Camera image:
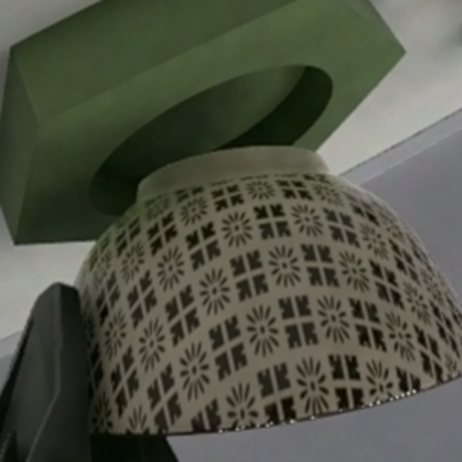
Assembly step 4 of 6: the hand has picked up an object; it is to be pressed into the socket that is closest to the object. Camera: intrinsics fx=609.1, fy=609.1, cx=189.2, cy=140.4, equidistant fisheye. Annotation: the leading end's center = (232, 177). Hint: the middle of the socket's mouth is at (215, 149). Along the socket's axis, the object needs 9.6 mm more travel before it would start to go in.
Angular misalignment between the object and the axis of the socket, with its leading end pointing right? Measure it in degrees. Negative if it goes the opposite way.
18
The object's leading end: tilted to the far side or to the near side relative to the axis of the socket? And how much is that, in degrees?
near side, 1°
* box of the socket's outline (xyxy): [88, 64, 332, 216]
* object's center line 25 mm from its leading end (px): (245, 264)
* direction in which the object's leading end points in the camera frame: [-0.12, -0.94, 0.33]
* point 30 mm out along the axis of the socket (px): (262, 241)
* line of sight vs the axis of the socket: 70°
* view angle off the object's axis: 75°
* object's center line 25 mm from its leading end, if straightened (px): (272, 255)
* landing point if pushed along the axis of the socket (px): (217, 148)
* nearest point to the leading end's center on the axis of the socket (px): (230, 178)
